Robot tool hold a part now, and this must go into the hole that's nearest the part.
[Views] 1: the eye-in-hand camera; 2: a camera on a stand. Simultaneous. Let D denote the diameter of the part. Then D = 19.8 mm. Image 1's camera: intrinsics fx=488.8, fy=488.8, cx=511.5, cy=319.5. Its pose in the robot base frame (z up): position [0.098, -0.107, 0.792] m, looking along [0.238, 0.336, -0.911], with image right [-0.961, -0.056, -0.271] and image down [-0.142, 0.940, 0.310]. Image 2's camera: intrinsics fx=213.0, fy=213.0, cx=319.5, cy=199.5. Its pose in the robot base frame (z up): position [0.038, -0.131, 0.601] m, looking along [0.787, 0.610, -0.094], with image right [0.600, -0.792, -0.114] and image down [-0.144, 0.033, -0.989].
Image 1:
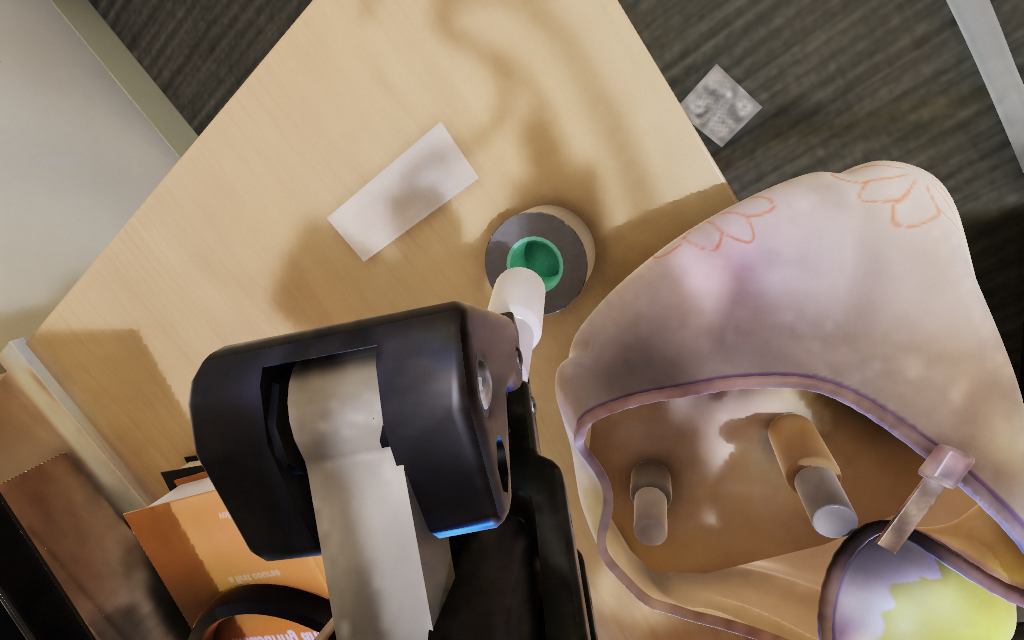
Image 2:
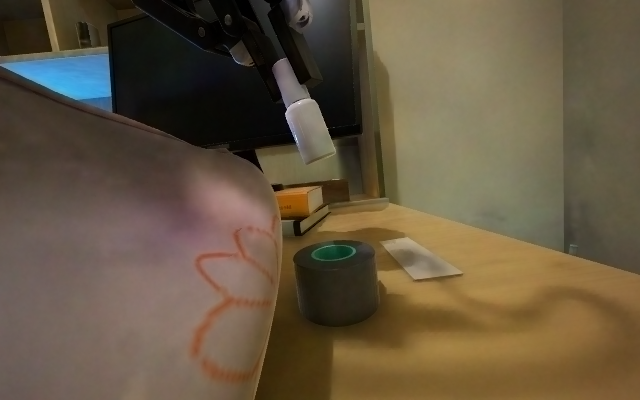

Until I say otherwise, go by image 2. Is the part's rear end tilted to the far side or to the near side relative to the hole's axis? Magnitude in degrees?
1.7° to the near side
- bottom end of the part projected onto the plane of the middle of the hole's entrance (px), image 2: (332, 257)
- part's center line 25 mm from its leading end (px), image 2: (304, 119)
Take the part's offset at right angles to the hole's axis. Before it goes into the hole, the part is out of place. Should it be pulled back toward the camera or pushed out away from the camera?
Pushed out
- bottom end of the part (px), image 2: (321, 159)
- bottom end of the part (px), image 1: (520, 289)
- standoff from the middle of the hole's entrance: 60.1 mm
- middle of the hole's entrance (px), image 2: (333, 252)
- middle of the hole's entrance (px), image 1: (534, 265)
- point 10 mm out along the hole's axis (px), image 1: (529, 269)
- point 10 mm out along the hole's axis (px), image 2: (331, 237)
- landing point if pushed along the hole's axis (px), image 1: (550, 259)
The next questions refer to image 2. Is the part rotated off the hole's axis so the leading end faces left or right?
right
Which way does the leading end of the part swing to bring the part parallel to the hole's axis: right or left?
left
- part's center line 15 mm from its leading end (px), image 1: (516, 308)
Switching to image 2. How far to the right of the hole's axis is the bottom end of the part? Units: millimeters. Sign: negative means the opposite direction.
-1.2
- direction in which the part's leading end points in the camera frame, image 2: [0.38, 0.92, 0.11]
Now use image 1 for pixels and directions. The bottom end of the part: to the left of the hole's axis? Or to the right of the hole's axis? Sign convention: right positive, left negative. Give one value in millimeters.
8.3
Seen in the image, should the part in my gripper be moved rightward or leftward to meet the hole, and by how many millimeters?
Leftward, 8.3 mm
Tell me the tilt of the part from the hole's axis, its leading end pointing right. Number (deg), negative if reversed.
-9.7
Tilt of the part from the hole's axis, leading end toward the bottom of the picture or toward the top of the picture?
up
